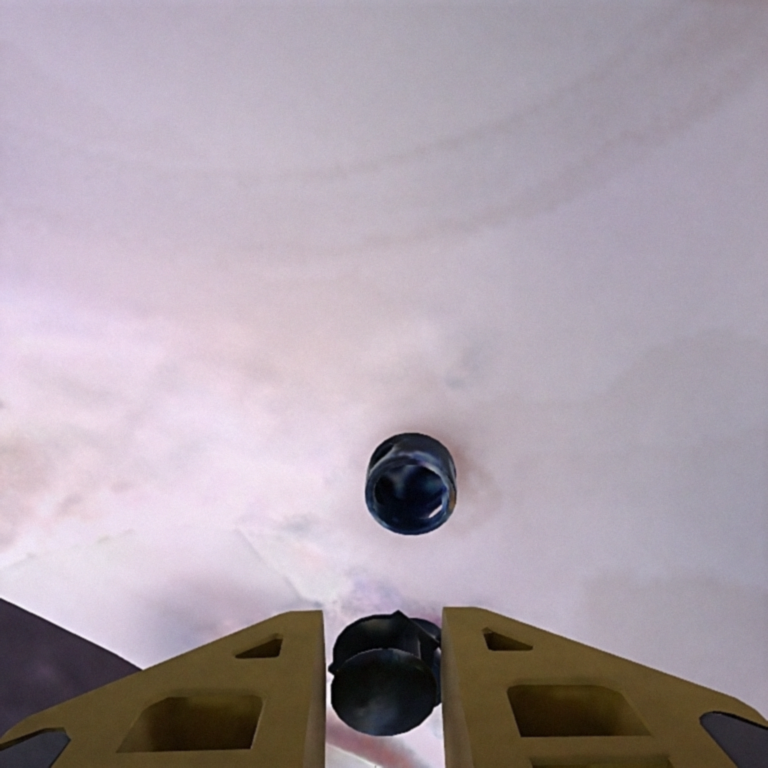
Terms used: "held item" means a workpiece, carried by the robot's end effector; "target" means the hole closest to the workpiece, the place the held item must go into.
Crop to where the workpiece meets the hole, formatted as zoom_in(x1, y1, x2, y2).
zoom_in(190, 358, 600, 768)
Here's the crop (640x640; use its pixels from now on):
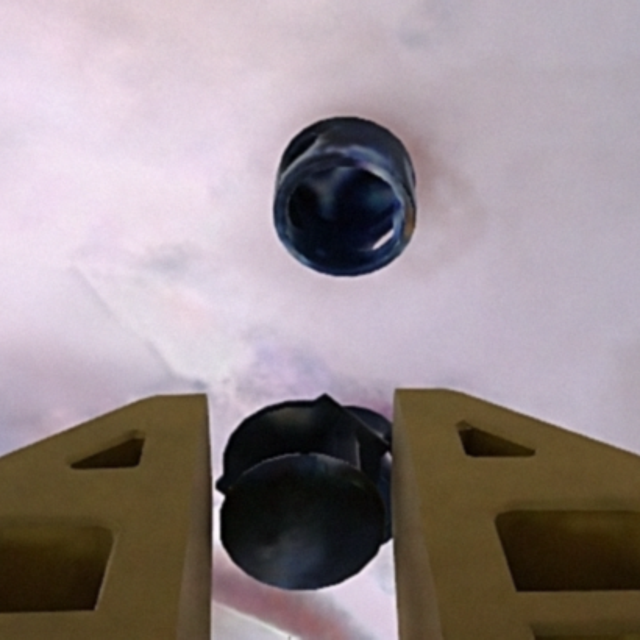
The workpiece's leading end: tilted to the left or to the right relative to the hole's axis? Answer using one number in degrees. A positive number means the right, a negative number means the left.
-4.3
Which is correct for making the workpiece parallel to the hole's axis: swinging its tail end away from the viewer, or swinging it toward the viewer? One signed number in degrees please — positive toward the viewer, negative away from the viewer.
-0.9
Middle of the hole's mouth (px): (344, 219)
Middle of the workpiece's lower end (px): (301, 460)
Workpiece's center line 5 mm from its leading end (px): (302, 506)
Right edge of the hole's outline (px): (403, 223)
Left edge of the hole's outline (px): (284, 215)
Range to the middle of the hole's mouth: 13.2 cm
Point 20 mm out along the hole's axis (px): (338, 332)
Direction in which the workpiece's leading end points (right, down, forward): [-0.02, -0.39, 0.92]
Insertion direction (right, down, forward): [0.06, -0.40, 0.91]
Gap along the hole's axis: 37.0 mm
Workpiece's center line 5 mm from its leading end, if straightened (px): (297, 506)
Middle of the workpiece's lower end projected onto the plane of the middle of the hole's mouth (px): (321, 219)
